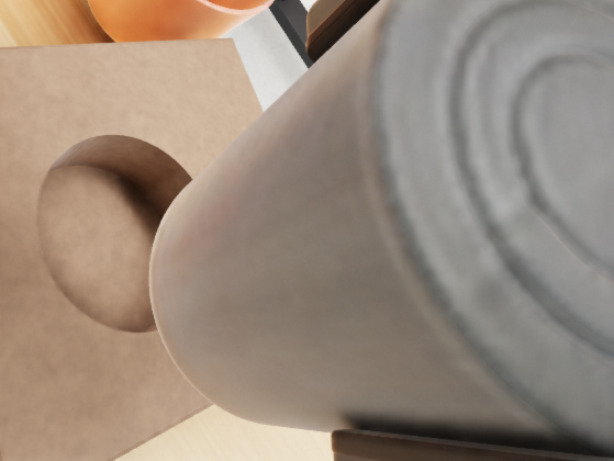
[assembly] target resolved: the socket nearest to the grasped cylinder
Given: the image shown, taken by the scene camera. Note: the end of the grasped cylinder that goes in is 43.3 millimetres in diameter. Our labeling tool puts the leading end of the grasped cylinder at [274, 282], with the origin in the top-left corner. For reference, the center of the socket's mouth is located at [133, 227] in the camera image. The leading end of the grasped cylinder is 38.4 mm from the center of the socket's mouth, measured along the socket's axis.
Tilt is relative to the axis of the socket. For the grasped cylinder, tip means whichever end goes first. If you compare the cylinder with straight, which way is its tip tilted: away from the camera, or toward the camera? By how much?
Away from the camera, 17 degrees
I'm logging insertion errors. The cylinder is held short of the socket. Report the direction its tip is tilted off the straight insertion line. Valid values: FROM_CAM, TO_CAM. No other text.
FROM_CAM
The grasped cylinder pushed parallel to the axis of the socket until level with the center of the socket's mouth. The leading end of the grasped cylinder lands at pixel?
[154, 324]
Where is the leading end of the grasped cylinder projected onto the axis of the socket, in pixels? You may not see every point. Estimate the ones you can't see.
[240, 163]
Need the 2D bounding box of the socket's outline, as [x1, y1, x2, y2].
[35, 135, 215, 332]
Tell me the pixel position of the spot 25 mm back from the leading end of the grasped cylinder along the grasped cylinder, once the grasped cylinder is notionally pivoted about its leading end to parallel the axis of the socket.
[395, 240]
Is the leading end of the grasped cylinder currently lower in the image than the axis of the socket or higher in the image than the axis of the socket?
Lower
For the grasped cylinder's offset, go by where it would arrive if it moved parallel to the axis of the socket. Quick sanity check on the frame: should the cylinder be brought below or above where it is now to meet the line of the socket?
Above
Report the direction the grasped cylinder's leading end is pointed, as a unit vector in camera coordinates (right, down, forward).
[-0.32, 0.35, 0.88]
